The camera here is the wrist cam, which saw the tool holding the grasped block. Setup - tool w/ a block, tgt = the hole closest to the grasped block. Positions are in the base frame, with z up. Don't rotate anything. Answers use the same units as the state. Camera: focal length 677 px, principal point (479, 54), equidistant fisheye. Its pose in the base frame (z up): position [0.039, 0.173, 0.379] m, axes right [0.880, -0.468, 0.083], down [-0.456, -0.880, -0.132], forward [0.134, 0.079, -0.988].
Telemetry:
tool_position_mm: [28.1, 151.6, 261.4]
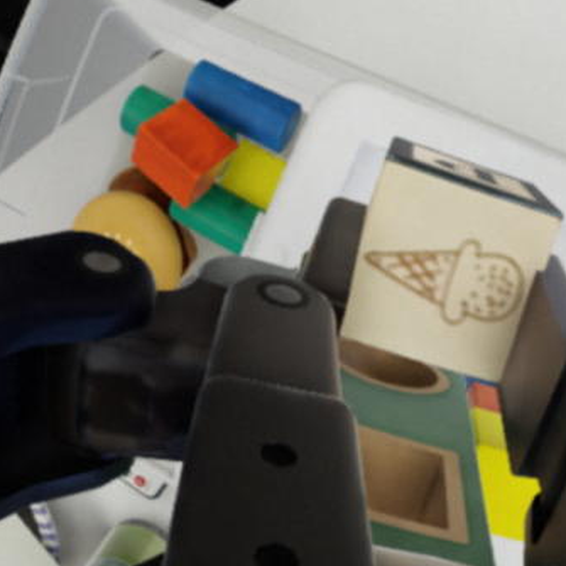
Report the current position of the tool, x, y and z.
[28.1, 151.6, 261.4]
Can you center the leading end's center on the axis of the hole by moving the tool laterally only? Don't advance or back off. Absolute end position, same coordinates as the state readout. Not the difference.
[27.6, 152.1, 264.2]
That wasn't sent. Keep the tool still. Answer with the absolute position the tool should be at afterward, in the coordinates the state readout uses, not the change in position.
[28.1, 151.6, 261.4]
